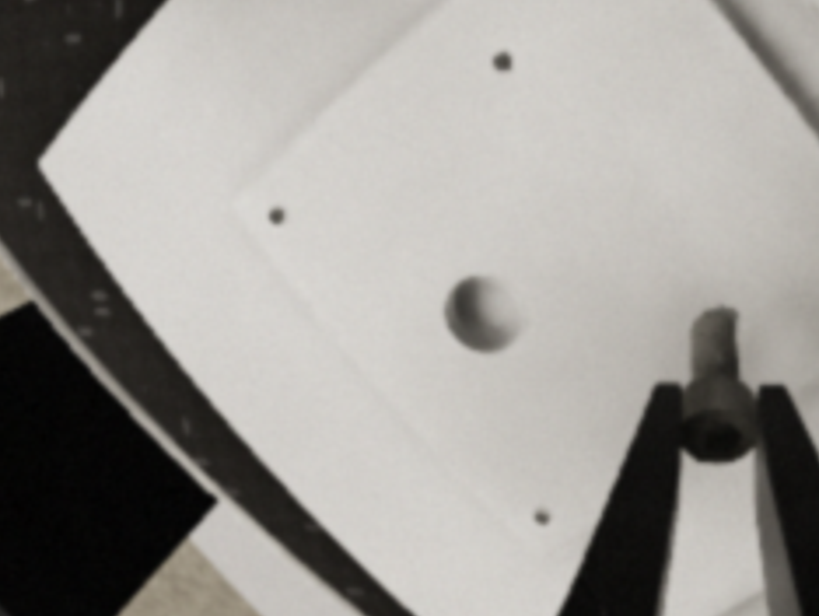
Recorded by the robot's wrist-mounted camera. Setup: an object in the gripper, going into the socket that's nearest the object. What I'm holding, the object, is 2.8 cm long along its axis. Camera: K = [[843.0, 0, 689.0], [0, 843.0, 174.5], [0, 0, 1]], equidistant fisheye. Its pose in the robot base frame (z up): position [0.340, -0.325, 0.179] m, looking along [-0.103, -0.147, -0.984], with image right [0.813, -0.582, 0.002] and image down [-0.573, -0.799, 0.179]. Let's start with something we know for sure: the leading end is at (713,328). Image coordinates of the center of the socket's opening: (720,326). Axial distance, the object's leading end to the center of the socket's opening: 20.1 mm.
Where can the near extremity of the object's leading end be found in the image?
(711,310)

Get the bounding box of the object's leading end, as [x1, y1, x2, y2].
[690, 310, 735, 346]

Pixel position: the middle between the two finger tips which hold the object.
(710,397)

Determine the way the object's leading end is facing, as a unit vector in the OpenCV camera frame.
[-0.01, -0.45, 0.89]

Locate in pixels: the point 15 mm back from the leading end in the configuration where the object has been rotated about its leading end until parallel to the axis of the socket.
(715,360)

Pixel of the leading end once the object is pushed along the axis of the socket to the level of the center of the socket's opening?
(710,294)

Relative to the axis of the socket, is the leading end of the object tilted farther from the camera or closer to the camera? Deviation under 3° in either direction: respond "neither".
Closer

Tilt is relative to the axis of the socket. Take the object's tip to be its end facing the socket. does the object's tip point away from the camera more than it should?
no

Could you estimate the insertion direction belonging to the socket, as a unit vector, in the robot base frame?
[0.00, 0.00, -1.00]

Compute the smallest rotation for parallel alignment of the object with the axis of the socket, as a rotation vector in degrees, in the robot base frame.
[-14, 9, 0]

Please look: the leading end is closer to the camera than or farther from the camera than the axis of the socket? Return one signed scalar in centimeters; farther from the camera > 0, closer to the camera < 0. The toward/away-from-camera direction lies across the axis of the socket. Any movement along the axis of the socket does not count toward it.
-0.73

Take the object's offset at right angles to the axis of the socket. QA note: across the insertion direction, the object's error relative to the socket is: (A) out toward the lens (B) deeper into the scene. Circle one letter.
A

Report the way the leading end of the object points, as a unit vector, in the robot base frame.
[0.16, 0.23, -0.96]

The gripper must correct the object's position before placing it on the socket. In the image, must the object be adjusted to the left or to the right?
To the right

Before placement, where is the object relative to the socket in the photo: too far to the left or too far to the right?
It's too far to the left.

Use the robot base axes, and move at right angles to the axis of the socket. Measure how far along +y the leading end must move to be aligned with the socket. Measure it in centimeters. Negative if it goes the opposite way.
-0.71

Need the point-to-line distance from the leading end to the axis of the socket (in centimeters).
0.75

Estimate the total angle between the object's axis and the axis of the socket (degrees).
16
